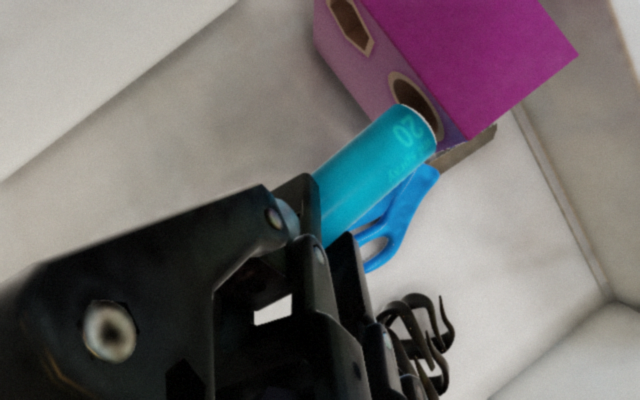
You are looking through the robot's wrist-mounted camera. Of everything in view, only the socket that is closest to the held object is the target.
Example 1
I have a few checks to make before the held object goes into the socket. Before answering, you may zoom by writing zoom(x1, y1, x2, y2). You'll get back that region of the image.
zoom(320, 50, 510, 240)
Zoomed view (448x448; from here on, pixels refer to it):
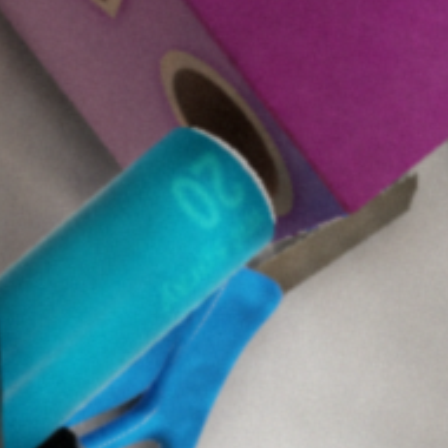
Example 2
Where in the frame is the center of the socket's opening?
[224, 135]
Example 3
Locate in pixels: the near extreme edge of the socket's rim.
[246, 116]
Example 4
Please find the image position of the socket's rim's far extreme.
[205, 152]
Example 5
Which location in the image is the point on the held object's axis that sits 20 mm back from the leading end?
[133, 260]
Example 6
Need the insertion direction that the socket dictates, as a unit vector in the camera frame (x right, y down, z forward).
[0.79, -0.61, 0.02]
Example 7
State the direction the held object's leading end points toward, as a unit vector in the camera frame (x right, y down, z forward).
[0.75, -0.64, 0.13]
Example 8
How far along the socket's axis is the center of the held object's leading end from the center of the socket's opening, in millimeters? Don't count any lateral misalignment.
3.8 mm
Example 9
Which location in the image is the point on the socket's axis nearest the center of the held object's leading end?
[205, 150]
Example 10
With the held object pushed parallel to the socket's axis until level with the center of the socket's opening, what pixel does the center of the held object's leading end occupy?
[246, 165]
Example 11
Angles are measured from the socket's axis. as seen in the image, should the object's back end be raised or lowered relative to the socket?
it should be raised.
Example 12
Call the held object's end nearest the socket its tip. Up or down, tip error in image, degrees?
Up 3°
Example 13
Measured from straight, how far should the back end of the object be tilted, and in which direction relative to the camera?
7°, away from the camera
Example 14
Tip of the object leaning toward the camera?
No
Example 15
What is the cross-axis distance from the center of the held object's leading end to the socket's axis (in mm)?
5.9
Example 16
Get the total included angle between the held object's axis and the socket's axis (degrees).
7
